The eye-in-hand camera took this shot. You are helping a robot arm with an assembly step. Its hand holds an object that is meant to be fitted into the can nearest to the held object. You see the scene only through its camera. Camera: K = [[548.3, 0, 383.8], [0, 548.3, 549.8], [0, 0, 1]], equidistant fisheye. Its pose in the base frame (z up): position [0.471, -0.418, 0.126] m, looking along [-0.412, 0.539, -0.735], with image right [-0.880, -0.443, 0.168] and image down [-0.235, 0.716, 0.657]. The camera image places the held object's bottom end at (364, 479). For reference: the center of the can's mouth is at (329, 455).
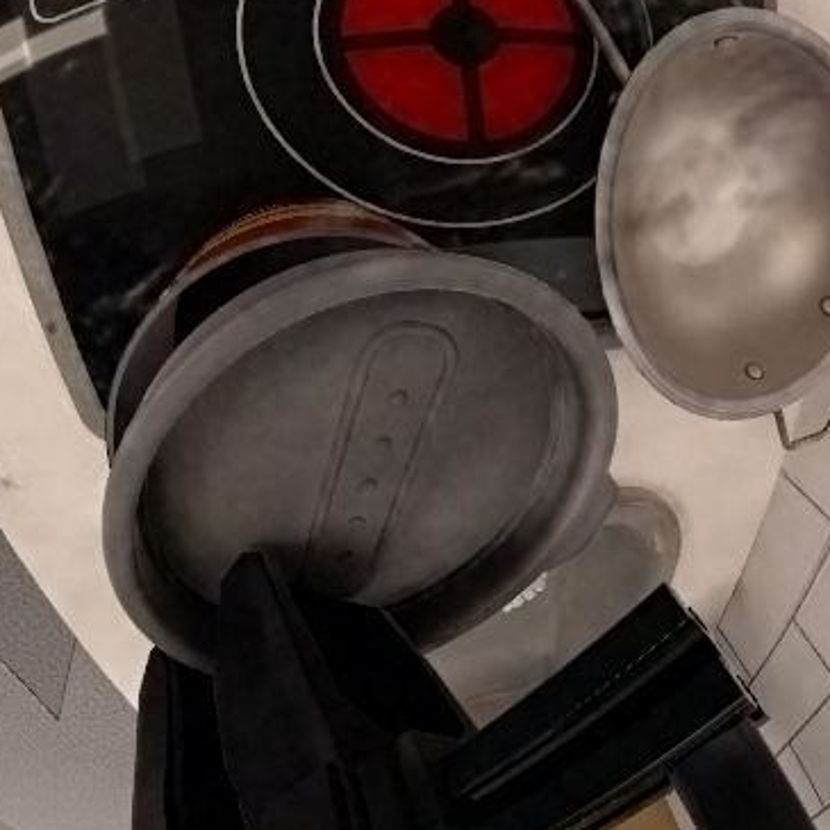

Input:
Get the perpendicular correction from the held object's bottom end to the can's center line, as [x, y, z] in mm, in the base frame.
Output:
[2.8, 2.9, 0.0]

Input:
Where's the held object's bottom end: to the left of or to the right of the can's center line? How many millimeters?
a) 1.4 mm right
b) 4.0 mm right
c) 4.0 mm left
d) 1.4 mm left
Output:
b

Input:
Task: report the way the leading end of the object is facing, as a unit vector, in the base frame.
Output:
[0.23, -0.01, -0.97]

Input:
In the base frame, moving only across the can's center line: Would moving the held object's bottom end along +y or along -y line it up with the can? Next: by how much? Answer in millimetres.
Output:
+y, 2.9 mm

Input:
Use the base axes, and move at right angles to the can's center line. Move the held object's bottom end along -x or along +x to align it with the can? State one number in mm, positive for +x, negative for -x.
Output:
2.8

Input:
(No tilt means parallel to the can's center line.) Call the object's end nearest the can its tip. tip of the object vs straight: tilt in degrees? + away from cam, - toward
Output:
-8°
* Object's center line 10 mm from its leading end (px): (392, 531)
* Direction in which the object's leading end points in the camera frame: [-0.36, -0.70, 0.61]
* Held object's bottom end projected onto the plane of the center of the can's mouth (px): (355, 445)
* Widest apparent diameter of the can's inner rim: 422 px
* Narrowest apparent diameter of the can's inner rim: 365 px
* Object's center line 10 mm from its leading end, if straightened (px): (375, 527)

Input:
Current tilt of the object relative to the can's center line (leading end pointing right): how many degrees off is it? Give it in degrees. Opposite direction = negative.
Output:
-10
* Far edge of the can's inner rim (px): (363, 600)
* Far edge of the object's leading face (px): (383, 609)
